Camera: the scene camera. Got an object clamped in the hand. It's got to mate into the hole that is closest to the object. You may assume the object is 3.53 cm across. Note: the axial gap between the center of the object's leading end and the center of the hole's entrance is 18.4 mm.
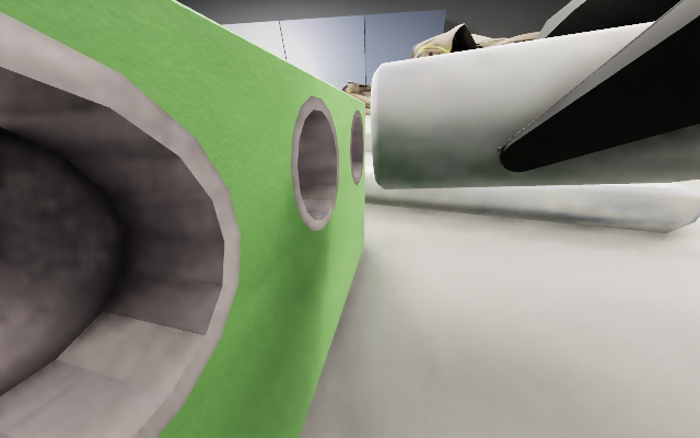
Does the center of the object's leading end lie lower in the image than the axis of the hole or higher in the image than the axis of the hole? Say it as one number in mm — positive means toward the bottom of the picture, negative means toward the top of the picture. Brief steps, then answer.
Leading end at (376, 133), hole at (322, 168)
Gap along the axis ≈ 18.4 mm
Pushed straight in, it lands at (322, 134)
Its miss has a component of 34.3 px toward the top of the picture
Scale that way ≈ 3.04 px/mm
Offset = 34.3 / 3.04 = 11.3 mm
=> -11.3
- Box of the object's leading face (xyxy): [369, 68, 380, 186]
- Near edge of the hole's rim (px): (297, 173)
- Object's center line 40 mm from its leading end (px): (519, 121)
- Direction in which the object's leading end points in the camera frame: [-0.97, -0.01, 0.22]
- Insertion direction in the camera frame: [-0.97, -0.07, 0.22]
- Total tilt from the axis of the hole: 4°
